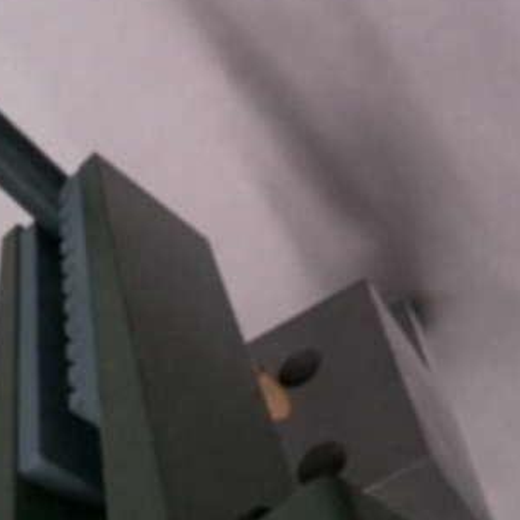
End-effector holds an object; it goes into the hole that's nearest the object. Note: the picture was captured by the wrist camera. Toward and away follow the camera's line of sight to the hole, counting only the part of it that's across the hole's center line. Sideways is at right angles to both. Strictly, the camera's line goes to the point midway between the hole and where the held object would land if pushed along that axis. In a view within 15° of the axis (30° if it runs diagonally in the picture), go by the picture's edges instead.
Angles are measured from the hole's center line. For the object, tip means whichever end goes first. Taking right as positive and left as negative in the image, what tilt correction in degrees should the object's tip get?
-7°

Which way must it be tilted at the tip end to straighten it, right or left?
left

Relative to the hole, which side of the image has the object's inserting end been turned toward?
Right

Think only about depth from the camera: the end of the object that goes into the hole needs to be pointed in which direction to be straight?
Away from the camera

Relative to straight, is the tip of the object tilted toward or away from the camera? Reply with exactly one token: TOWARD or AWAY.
TOWARD
